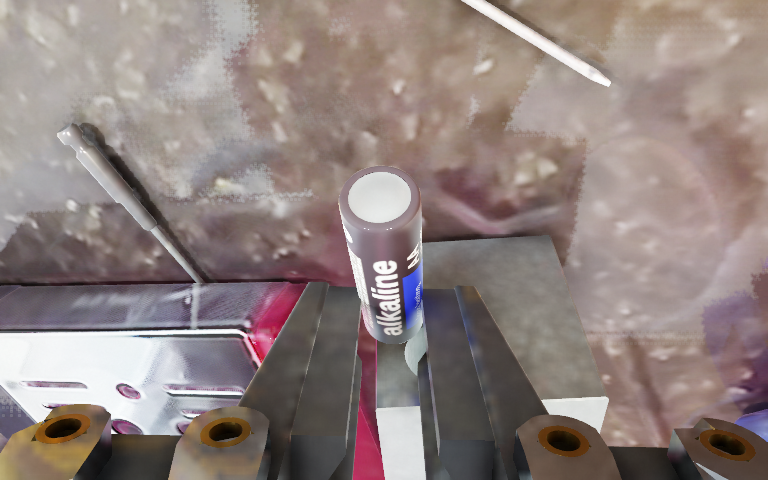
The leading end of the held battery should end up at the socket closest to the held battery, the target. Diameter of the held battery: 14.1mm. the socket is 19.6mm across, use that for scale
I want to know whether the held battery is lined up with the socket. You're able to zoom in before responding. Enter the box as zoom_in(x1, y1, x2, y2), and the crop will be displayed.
zoom_in(230, 60, 620, 450)
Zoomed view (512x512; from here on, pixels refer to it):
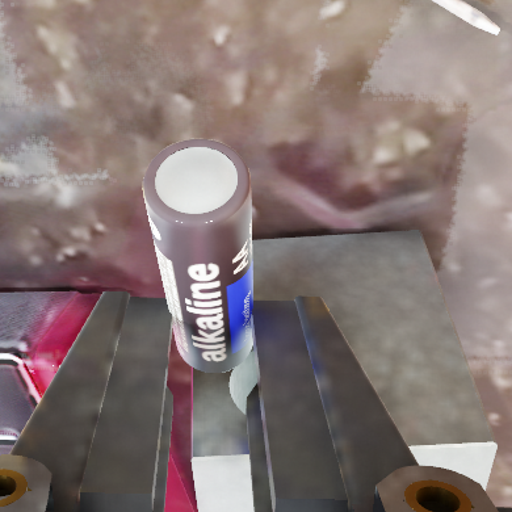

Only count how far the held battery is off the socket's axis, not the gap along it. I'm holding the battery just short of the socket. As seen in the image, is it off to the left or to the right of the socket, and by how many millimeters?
To the left, 11.8 mm

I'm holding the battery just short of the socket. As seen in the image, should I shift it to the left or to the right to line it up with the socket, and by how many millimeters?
To the right, 11.8 mm

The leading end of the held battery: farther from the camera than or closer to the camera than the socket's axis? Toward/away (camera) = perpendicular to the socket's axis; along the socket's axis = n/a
farther

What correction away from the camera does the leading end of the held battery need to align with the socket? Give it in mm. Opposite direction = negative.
-2.8

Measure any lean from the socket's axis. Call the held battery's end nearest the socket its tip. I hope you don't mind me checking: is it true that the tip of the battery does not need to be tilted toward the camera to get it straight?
No

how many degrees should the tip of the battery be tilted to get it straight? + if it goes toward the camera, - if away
+18°

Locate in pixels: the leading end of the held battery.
x=215, y=341

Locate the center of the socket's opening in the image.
x=282, y=383

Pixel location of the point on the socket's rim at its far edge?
x=278, y=344

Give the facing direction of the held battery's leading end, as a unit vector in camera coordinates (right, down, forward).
[0.06, 0.53, 0.84]

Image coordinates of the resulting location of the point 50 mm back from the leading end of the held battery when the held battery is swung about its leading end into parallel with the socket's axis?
x=193, y=100

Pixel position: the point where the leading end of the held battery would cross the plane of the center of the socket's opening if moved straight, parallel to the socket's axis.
x=218, y=374
